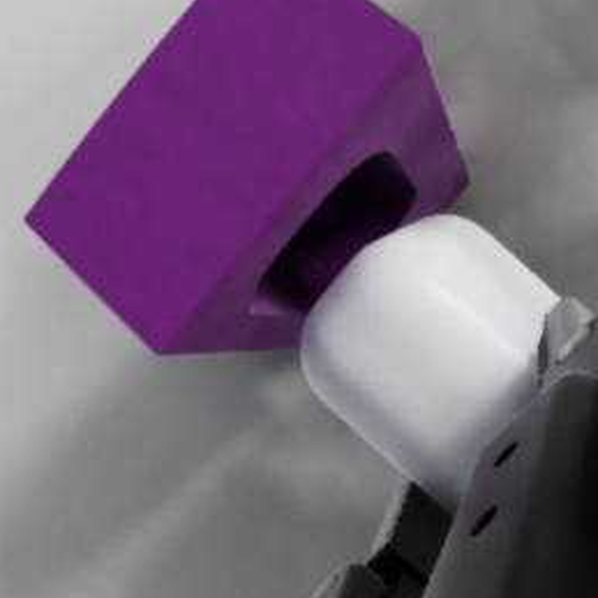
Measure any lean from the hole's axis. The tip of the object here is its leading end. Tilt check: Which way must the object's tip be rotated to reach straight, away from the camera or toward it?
The tip must be rotated 5.1° away from the camera.

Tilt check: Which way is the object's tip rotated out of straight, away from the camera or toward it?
The tip is rotated 5.1° toward the camera.
